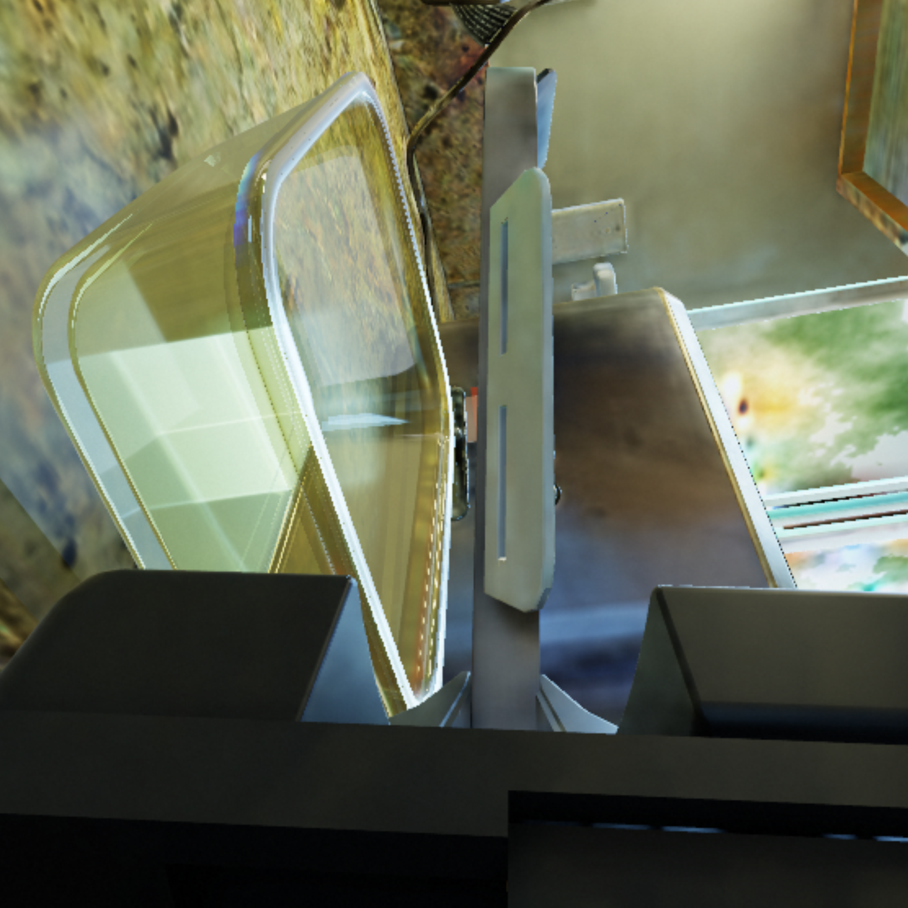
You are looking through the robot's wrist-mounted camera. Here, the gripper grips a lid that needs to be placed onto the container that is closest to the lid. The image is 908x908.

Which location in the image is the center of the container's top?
[398, 356]
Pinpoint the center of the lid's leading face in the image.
[488, 422]
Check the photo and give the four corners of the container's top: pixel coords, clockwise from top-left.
[371, 55], [456, 405], [438, 791], [225, 208]
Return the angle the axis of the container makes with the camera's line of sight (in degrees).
78°
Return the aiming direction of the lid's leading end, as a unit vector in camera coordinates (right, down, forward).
[-1.00, -0.01, 0.05]
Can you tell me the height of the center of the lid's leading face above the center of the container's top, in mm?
23.8 mm
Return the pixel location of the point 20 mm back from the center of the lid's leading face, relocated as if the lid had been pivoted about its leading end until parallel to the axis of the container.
[550, 413]
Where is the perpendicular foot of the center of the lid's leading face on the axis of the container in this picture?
[473, 344]
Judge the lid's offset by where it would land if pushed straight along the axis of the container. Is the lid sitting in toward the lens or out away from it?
out
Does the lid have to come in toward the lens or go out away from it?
in
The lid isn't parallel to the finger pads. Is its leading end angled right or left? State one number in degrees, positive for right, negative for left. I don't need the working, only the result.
-90
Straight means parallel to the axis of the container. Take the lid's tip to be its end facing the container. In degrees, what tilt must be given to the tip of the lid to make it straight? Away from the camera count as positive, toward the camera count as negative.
+4°
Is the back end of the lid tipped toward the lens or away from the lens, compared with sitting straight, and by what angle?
Away from the lens, 4°
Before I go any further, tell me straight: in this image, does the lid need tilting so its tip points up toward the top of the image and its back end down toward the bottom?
No
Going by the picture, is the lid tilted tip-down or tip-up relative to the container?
tip-up
